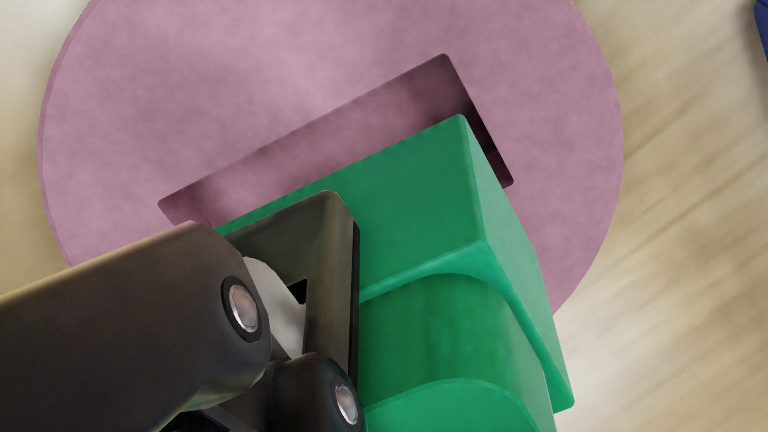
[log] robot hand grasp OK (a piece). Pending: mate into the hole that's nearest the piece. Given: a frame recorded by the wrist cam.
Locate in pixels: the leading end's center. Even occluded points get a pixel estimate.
(336, 260)
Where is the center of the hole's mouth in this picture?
(336, 192)
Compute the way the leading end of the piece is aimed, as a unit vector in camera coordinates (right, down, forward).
[0.00, -0.51, 0.86]
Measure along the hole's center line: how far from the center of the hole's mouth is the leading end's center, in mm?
24.2 mm
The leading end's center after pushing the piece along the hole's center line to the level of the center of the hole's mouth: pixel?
(334, 191)
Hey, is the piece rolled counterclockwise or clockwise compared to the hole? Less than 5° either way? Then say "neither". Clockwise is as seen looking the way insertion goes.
neither
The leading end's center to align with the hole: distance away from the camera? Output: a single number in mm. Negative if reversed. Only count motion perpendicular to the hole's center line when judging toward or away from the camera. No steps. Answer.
0.4
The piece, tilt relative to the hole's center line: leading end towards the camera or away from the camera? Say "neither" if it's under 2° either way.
neither
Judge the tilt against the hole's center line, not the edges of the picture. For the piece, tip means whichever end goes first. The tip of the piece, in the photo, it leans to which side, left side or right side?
right
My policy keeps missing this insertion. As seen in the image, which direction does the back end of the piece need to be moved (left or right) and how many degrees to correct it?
Right, 3.5 degrees
